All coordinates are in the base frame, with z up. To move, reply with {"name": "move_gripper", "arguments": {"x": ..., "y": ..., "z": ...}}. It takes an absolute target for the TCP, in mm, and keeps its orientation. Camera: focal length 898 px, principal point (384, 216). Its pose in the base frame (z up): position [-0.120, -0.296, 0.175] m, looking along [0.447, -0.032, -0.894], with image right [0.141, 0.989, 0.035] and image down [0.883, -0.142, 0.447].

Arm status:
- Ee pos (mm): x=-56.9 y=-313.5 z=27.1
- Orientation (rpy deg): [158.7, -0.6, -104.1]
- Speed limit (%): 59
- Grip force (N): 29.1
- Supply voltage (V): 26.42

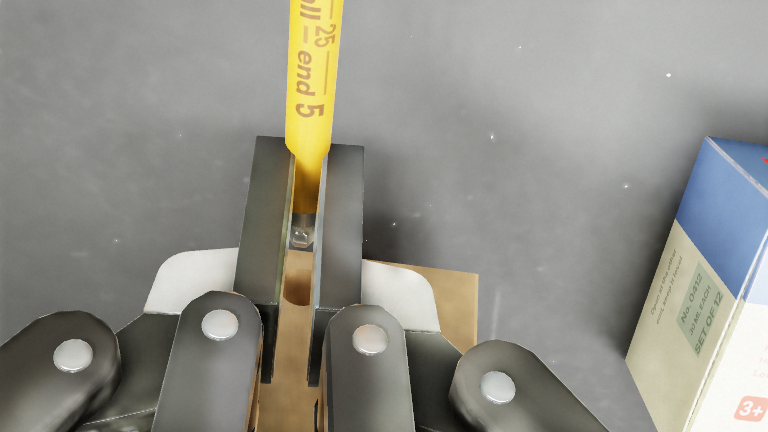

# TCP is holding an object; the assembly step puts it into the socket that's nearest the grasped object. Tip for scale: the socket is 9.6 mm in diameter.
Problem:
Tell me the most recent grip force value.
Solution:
29.1 N

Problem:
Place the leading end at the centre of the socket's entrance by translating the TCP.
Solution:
{"name": "move_gripper", "arguments": {"x": -39.4, "y": -317.1, "z": 14.6}}
